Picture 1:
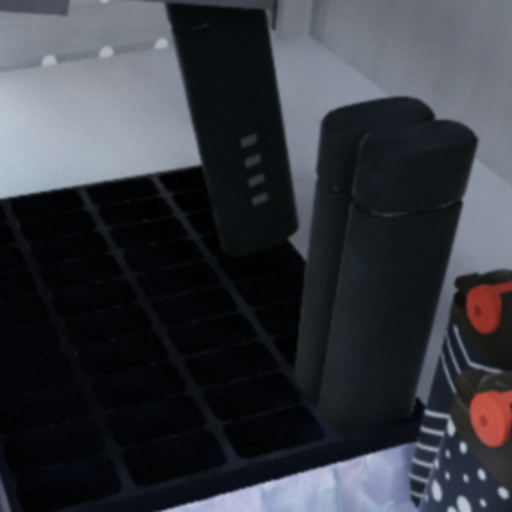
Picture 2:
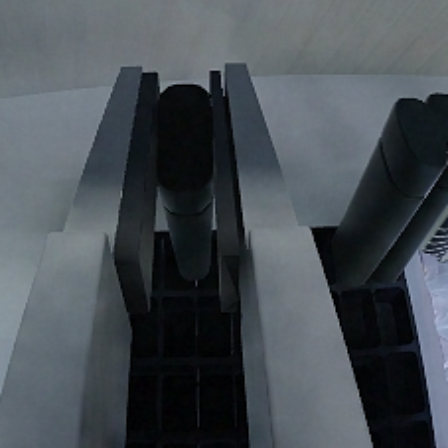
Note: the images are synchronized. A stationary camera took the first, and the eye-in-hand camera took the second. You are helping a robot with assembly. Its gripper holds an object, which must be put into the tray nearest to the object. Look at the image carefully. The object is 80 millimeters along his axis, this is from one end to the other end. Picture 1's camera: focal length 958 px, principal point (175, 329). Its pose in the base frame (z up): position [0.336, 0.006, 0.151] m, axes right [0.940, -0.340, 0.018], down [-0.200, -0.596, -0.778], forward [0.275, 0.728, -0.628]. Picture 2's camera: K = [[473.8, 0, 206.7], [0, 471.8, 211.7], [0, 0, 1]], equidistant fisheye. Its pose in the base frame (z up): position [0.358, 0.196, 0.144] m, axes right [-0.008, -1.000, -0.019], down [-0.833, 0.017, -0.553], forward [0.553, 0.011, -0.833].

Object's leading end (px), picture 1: (260, 238)
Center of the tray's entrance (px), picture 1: (250, 252)
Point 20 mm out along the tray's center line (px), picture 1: (255, 188)
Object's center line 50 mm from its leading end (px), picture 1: (229, 77)
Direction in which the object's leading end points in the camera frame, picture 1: [0.21, 0.69, 0.69]
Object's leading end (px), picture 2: (193, 248)
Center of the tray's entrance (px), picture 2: (196, 261)
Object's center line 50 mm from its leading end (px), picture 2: (189, 194)
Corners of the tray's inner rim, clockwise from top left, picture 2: (63, 237), (330, 230), (339, 285), (55, 291)
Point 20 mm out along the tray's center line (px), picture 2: (193, 230)
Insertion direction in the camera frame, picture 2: [0.02, 0.55, 0.83]
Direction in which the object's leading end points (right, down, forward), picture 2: [-0.01, 0.33, 0.94]
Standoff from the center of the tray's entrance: 0.003 m
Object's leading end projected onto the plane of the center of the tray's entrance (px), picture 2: (194, 253)
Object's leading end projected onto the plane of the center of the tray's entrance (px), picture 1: (259, 249)
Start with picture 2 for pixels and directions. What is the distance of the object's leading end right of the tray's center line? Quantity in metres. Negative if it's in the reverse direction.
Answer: 0.000
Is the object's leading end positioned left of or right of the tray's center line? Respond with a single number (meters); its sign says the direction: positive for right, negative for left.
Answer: 0.000
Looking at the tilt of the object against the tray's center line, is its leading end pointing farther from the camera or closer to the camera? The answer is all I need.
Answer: Farther
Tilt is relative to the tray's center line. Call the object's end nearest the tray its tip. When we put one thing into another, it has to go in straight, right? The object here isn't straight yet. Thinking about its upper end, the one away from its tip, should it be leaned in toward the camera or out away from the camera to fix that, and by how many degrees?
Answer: Out away from the camera, 14 degrees.
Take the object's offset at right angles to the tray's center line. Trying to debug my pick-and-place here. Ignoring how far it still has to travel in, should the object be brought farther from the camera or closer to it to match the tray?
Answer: Closer
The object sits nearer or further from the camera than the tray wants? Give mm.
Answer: Further, 3 mm.
